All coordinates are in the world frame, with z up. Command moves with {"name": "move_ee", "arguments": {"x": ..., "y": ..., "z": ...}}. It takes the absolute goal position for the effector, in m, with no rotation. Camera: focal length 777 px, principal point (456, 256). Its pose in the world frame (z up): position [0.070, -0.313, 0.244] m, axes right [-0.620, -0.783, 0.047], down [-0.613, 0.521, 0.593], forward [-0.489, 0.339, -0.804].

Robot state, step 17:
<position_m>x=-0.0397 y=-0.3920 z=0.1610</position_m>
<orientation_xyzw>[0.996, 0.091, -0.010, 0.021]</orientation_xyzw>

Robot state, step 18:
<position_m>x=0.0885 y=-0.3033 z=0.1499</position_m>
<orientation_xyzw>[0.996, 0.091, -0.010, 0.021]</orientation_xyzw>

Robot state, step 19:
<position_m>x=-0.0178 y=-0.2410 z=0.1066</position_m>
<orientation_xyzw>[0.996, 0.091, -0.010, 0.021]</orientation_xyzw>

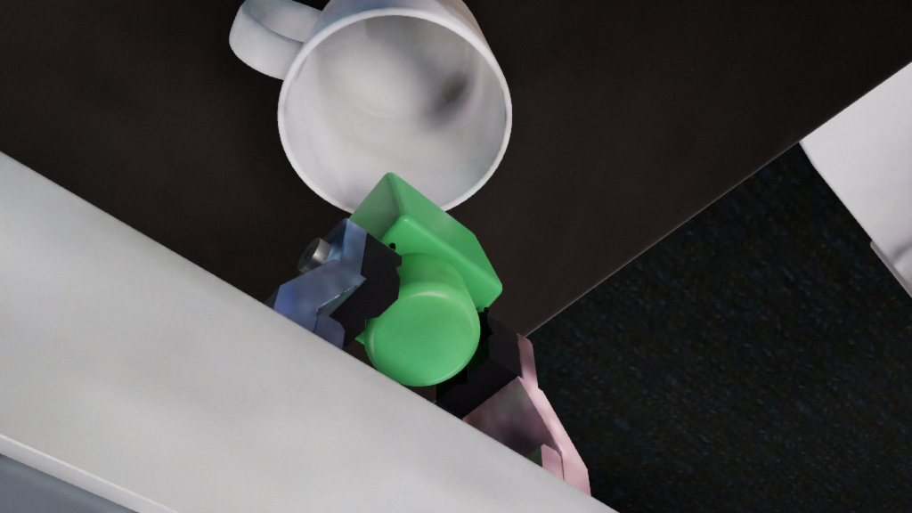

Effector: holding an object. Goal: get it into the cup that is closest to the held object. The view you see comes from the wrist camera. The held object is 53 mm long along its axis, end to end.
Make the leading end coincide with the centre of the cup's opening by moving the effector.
{"name": "move_ee", "arguments": {"x": 0.0035, "y": -0.2585, "z": 0.0880}}
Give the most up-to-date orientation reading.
[0.996, 0.091, -0.010, 0.021]
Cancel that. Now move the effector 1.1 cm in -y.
{"name": "move_ee", "arguments": {"x": -0.0178, "y": -0.2520, "z": 0.1066}}
